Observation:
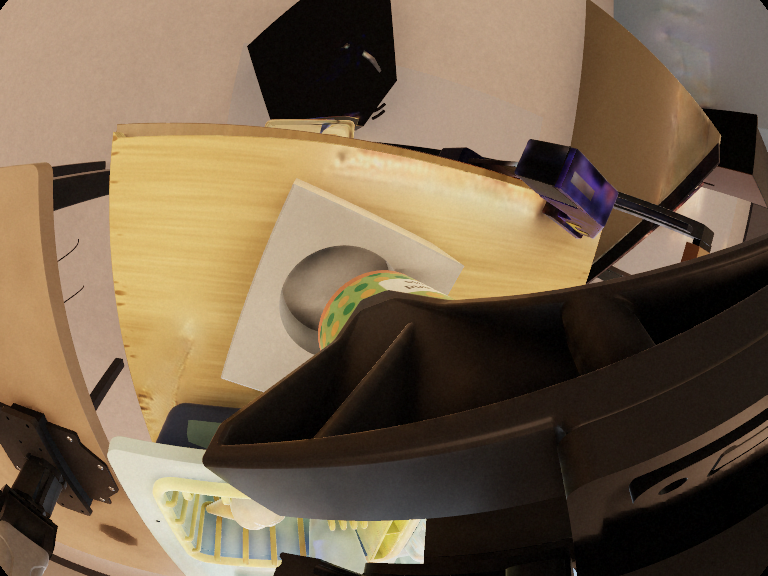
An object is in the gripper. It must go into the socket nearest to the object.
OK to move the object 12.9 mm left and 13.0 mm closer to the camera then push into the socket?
Not yet. Tilt the object's back end 9° left and 4° farther from the camera, pivoting on its leading end. Then make that move, and slide it straight in.
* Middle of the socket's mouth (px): [342, 306]
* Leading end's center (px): [378, 330]
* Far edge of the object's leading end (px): [395, 376]
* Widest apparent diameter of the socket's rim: 125 px
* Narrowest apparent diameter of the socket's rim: 112 px
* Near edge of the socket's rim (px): [320, 249]
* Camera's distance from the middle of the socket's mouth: 16.5 cm
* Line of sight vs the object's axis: 30°
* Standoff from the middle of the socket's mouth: 12.0 mm
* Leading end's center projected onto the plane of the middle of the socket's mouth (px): [373, 319]
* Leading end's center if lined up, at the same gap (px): [345, 317]
